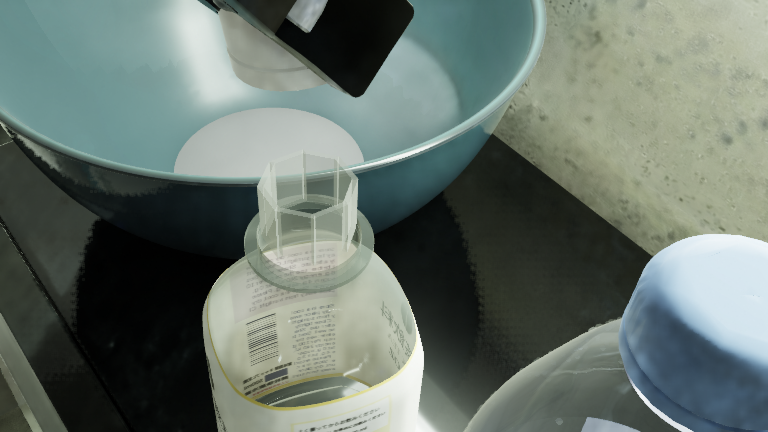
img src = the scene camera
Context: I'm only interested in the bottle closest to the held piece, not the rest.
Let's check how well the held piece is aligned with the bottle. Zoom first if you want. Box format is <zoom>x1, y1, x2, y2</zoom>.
<zoom>100, 0, 450, 350</zoom>
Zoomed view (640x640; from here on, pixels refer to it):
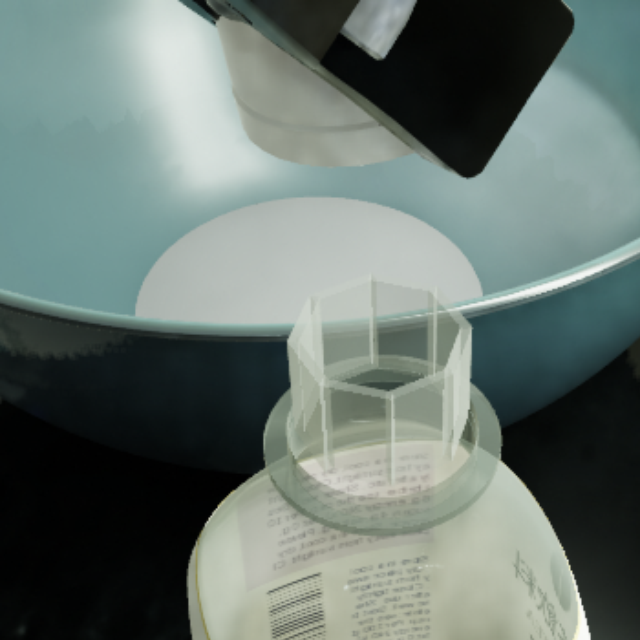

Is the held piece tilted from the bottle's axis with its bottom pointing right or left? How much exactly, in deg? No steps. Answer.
right, 10°

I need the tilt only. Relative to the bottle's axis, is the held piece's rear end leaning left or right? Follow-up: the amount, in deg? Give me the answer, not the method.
left, 10°

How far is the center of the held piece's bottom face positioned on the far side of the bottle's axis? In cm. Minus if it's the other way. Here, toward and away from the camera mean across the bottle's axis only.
0.18

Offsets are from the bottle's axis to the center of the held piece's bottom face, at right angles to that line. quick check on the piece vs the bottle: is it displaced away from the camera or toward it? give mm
away from the camera, 1.8 mm

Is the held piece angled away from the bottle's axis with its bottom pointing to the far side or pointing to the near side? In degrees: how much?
near side, 4°

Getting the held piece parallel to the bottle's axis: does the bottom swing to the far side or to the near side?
far side

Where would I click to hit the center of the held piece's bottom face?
(367, 95)

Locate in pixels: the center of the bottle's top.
(380, 333)

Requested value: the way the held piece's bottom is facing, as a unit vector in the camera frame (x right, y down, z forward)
[0.12, 0.73, 0.67]

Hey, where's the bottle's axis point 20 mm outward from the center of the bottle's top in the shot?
(378, 212)

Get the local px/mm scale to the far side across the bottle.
5.3

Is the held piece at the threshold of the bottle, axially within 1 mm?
no

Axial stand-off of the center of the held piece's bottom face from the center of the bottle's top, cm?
3.54 cm

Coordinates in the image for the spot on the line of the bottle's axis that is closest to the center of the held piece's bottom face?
(376, 104)

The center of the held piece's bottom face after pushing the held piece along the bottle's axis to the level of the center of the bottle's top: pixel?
(372, 324)
